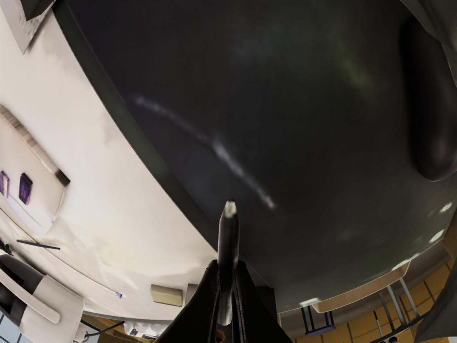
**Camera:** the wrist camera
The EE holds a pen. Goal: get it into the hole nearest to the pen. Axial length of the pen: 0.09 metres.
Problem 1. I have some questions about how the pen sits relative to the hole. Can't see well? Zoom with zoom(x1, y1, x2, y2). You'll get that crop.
zoom(160, 243, 260, 343)
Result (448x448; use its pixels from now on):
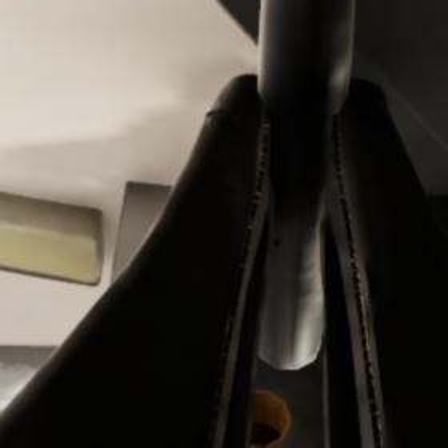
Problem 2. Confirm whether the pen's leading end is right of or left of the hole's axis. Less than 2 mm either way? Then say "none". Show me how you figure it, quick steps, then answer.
Leading end at (287, 343), hole at (256, 419)
Gap along the axis ≈ 35.4 mm
Pushed straight in, it lands at (281, 395)
Its miss has a component of 24.3 px right
Scale that way ≈ 5.71 px/mm
Offset = 24.3 / 5.71 = 4.3 mm
So: right
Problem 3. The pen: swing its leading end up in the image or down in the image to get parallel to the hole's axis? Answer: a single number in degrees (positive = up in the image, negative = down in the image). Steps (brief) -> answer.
Leading end at (287, 343)
50 mm back along its center line: (300, 134)
If it were straight, that would be at (302, 208)
The difference has a component of 77.9 px up in the image
At about 8.09 px/mm, that's 77.9 / 8.09 = 9.6 mm
Its rear end leans asin(9.6 / 50) = 11° that way, so its leading end points down in the image
So: 11
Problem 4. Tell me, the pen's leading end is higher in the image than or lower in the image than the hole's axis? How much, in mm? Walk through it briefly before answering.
Leading end at (287, 343), hole at (256, 419)
Gap along the axis ≈ 35.4 mm
Pushed straight in, it lands at (281, 395)
Its miss has a component of 24.7 px up in the image
Scale that way ≈ 4.99 px/mm
Offset = 24.7 / 4.99 = 4.9 mm
So: 4.9 mm higher
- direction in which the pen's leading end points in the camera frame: [-0.04, 0.94, 0.34]
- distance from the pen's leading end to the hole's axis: 6.5 mm
